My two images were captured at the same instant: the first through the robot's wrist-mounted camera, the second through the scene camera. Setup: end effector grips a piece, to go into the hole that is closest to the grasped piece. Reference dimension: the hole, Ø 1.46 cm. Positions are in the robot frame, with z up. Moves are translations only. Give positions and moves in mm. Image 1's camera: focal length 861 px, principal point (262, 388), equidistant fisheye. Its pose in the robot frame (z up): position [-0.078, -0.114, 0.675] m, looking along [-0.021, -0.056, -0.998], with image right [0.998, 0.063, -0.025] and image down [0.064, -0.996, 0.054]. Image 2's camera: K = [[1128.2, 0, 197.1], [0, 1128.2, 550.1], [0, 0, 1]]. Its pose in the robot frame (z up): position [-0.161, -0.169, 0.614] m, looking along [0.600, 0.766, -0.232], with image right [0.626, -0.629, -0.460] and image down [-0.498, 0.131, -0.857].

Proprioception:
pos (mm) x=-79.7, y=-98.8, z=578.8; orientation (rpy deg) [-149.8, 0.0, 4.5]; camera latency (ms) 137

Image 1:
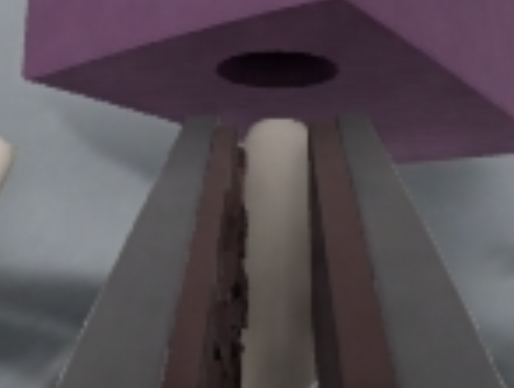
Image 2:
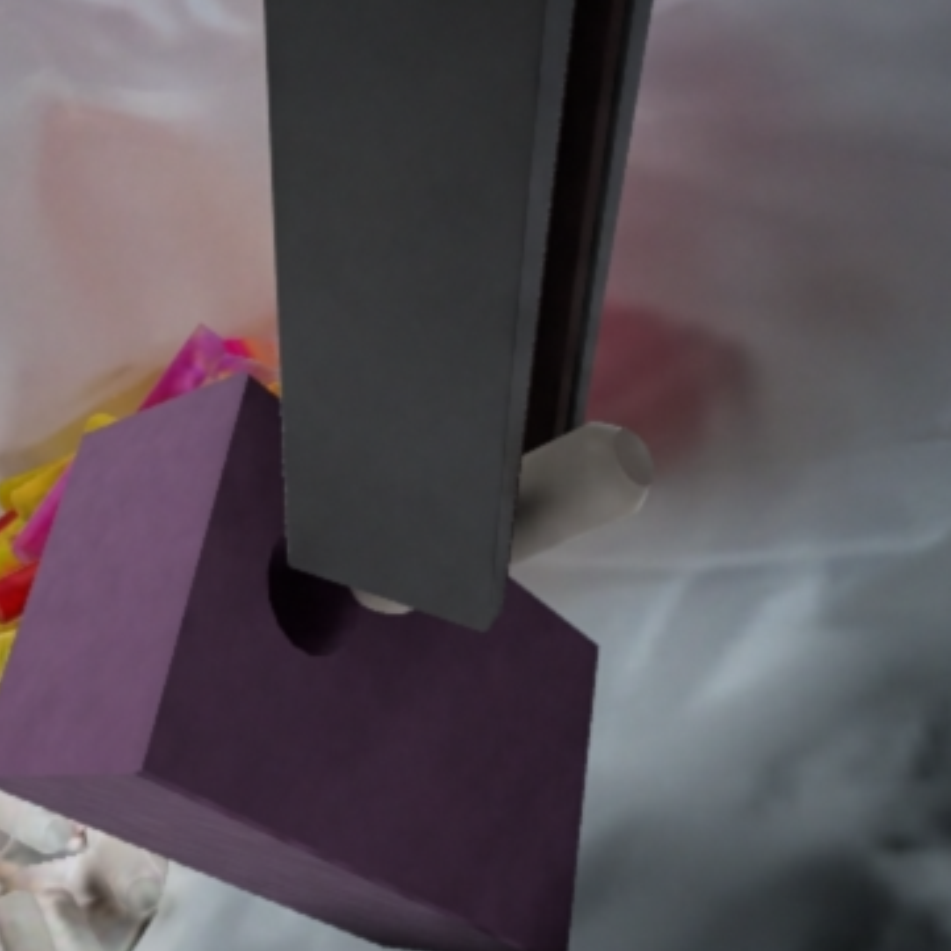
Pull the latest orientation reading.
[-149.8, 0.0, 4.5]
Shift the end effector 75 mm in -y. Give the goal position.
x=-79.7, y=-173.8, z=578.8
